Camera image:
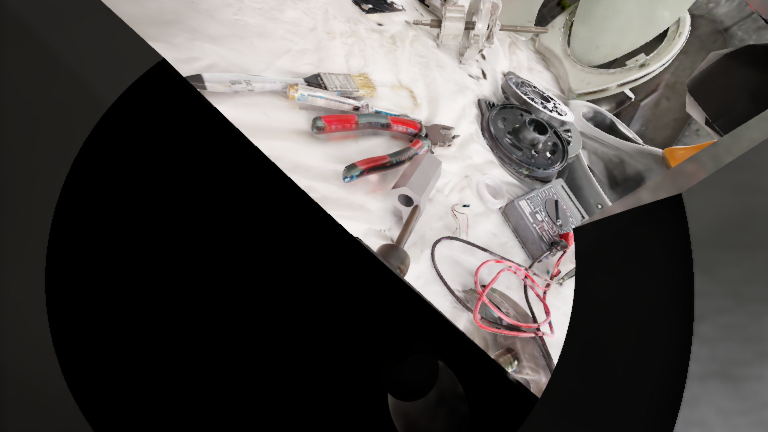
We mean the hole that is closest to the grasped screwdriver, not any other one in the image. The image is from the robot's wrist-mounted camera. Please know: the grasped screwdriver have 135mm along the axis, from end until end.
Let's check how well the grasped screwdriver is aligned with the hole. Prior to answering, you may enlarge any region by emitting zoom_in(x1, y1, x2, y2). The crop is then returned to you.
zoom_in(370, 160, 470, 260)
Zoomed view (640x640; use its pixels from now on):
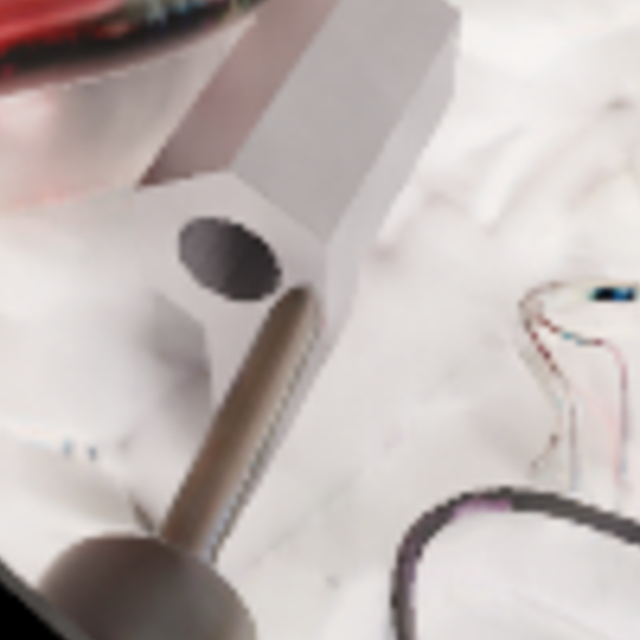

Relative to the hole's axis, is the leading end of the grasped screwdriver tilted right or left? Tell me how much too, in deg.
left, 1°

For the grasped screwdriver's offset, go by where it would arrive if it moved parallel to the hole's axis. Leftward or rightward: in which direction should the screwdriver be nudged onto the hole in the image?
Leftward

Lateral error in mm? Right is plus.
9.3 mm

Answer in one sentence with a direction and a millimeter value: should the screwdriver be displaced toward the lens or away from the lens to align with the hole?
It should be displaced 4.7 mm away from the lens.

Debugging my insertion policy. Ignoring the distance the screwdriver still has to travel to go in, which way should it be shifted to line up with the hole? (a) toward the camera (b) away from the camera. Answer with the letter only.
b

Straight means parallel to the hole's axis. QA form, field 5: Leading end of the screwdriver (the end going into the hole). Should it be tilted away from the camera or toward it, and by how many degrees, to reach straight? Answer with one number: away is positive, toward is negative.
-9°

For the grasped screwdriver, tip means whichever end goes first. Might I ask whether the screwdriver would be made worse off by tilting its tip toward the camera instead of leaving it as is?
No
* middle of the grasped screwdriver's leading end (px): (311, 288)
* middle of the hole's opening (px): (228, 260)
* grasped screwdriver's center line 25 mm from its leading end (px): (237, 429)
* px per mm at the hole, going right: 9.1
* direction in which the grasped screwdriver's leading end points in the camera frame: [0.38, -0.58, 0.73]
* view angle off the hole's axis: 48°
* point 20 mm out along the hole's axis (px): (151, 381)
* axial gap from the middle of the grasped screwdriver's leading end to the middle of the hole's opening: 1.6 mm
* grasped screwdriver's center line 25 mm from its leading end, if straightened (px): (218, 450)
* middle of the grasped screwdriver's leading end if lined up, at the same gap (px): (222, 269)
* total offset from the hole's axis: 10.4 mm
